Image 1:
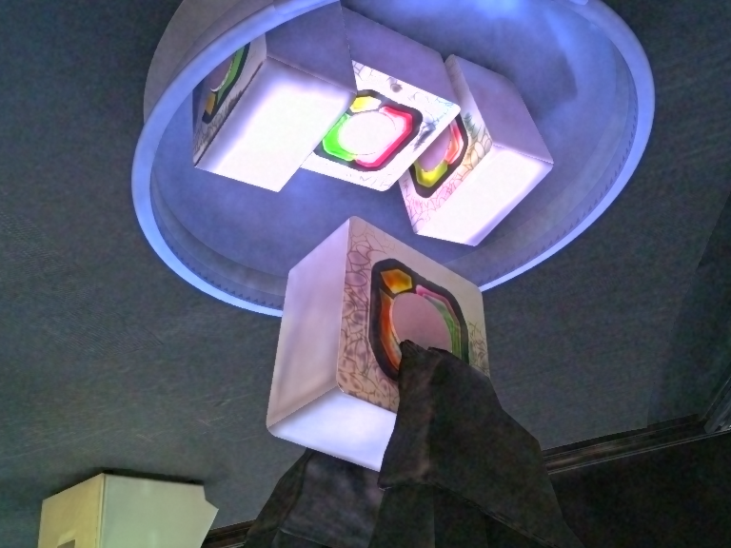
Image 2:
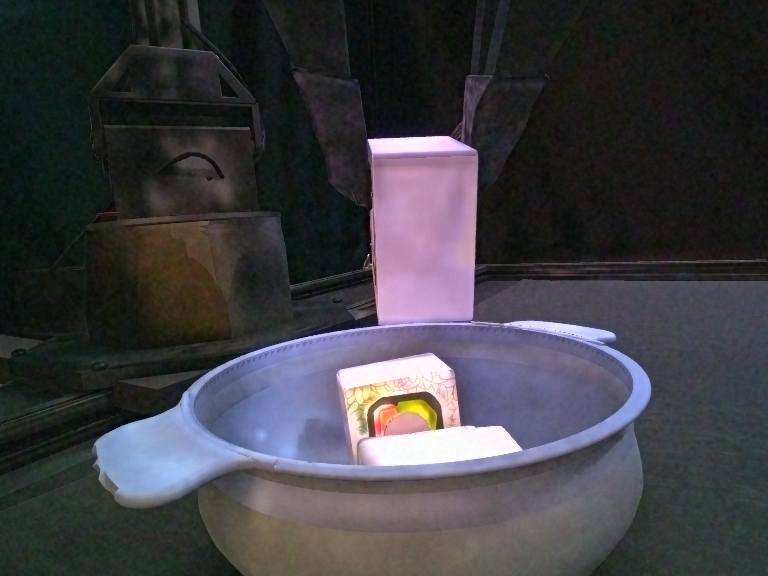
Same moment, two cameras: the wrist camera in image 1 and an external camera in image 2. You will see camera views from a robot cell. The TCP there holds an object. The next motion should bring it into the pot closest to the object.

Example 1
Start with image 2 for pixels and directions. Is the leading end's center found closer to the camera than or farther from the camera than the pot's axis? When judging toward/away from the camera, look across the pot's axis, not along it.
closer

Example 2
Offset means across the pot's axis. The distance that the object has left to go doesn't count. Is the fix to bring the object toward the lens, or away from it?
Away from the lens, 6 mm.

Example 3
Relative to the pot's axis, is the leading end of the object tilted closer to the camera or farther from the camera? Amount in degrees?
13 degrees farther

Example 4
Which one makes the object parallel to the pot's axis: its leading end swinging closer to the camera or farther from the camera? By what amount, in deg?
13 degrees closer

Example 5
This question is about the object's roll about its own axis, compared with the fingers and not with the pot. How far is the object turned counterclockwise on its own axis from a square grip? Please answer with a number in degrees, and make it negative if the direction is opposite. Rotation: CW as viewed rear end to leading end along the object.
-1

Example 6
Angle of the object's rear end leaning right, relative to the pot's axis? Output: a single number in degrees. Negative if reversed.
3

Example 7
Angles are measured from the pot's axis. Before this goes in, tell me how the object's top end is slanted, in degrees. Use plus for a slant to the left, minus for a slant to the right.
-3°
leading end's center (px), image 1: [386, 276]
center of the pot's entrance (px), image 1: [397, 200]
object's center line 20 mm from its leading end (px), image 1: [384, 354]
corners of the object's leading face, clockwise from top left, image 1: [290, 265], [350, 212], [481, 287], [415, 328]
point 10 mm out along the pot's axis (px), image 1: [405, 234]
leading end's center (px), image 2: [416, 295]
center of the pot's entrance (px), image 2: [408, 369]
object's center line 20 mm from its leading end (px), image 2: [416, 221]
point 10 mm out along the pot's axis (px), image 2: [405, 334]
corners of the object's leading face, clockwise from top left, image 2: [372, 274], [445, 270], [472, 323], [378, 328]
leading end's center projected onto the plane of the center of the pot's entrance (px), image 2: [422, 374]
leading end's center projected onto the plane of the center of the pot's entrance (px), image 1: [370, 201]
